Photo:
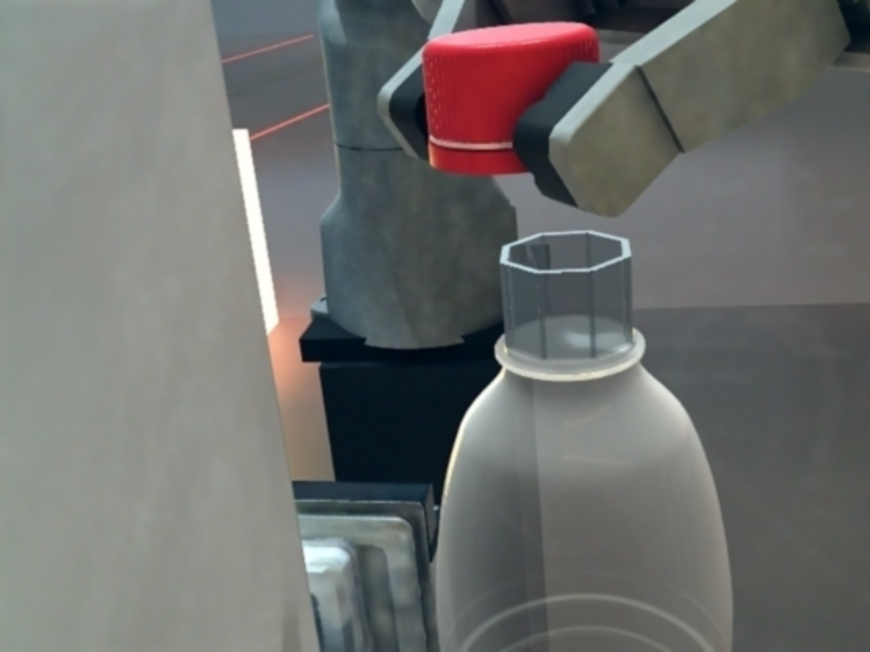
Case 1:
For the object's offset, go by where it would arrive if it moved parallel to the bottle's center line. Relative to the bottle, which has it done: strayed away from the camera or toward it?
toward
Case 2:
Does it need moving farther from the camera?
Yes.
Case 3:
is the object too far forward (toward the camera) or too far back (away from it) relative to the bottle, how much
too far forward, 4.3 mm
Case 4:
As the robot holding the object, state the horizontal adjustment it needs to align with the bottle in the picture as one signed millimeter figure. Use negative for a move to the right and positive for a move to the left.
-7.8 mm
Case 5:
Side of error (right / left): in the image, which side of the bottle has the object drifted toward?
Left
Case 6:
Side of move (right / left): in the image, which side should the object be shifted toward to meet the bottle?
Right
